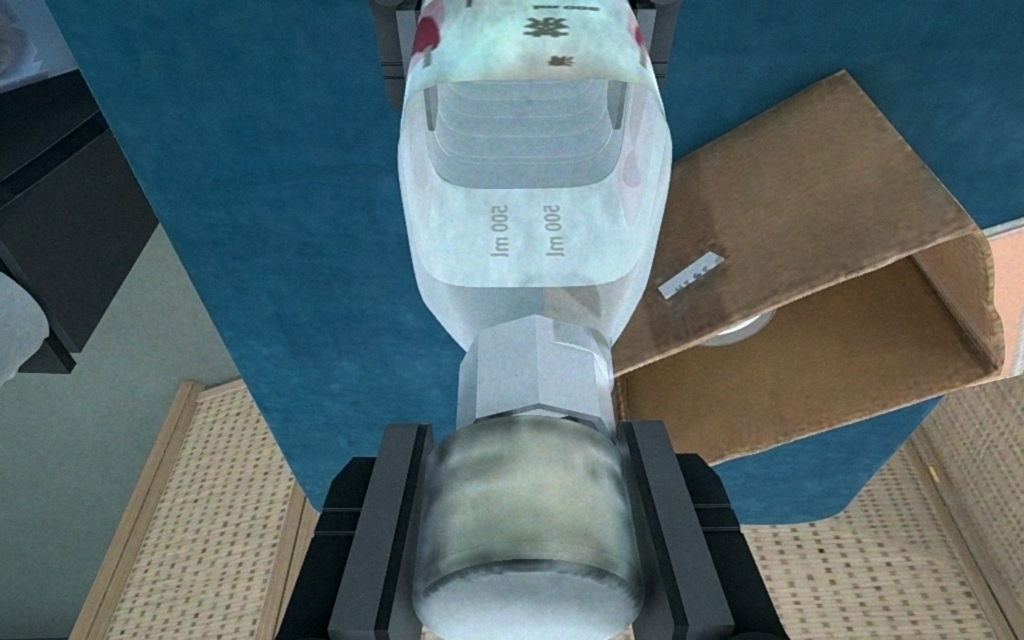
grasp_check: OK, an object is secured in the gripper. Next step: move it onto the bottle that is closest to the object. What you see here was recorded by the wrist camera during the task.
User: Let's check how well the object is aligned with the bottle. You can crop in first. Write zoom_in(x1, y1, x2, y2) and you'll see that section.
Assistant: zoom_in(380, 290, 730, 640)
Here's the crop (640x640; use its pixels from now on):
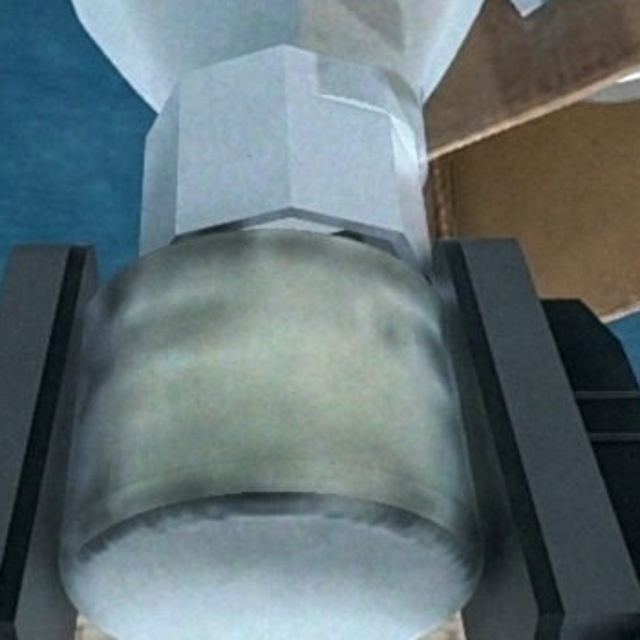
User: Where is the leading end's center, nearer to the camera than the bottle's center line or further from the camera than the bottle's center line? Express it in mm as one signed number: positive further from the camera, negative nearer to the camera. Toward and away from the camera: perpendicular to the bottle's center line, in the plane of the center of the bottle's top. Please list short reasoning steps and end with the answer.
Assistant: Leading end at (264, 344), bottle at (286, 293)
Gap along the axis ≈ 4.0 mm
Pushed straight on, it lands at (263, 302)
Its miss has a component of 8.7 px further from the camera
Scale that way ≈ 5.83 px/mm
Offset = 8.7 / 5.83 = 1.5 mm
So: 1.5
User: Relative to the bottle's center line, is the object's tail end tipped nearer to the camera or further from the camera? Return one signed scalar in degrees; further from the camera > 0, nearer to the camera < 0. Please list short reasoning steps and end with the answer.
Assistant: If it were straight, the object would be seen about 62° from end-on
It's seen about 57° from end-on
Its tail end leans 62 - 57 = 5° nearer to the camera, so its leading end points further from the camera
So: -5
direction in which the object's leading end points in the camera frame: [-0.01, -0.68, 0.74]
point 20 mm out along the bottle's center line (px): (297, 523)
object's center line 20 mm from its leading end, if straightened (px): (272, 586)
